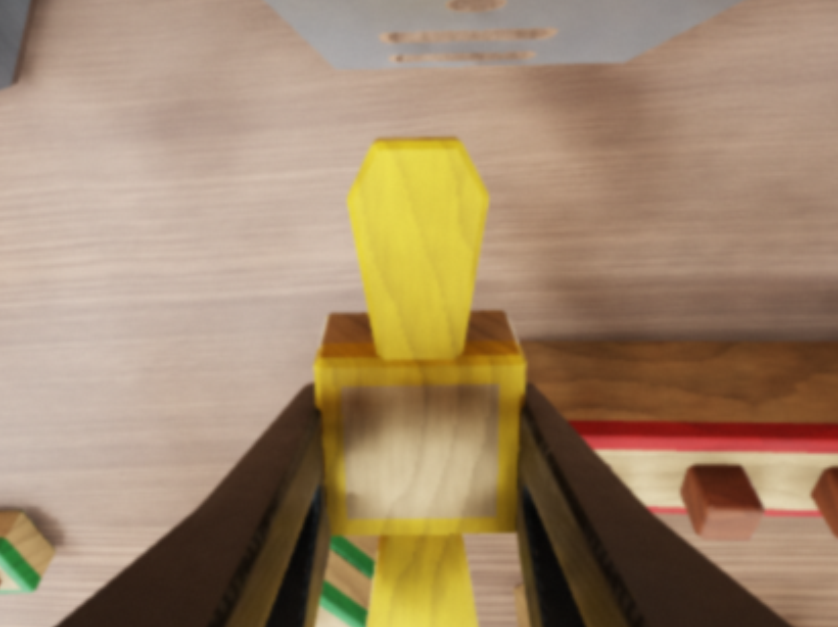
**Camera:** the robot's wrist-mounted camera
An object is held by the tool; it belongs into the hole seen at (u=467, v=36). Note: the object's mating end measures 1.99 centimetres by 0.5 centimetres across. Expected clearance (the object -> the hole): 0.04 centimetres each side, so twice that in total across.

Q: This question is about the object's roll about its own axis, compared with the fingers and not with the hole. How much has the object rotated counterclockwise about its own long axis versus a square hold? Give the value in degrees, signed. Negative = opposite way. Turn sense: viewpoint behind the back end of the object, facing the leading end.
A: -2
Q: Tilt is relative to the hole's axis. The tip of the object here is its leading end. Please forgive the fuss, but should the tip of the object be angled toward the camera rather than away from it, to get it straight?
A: No
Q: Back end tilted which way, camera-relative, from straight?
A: Away from the camera.
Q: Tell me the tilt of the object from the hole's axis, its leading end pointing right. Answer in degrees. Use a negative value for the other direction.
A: +1
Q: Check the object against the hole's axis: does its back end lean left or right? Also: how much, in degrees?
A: Left, 1°
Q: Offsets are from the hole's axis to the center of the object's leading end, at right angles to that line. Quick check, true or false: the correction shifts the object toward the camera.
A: True
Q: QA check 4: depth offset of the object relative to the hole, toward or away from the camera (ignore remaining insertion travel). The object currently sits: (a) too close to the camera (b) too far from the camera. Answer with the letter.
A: b
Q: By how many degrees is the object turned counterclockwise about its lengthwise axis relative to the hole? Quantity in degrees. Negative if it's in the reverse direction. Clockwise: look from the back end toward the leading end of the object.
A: -3
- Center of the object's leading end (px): (416, 139)
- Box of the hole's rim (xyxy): [388, 28, 549, 42]
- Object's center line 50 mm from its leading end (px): (420, 449)
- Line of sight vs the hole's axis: 77°
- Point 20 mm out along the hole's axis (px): (469, 187)
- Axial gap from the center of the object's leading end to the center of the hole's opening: 13.3 mm
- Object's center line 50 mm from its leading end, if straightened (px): (422, 499)
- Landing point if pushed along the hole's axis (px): (415, 43)
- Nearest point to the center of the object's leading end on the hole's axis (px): (468, 136)
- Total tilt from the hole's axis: 13°
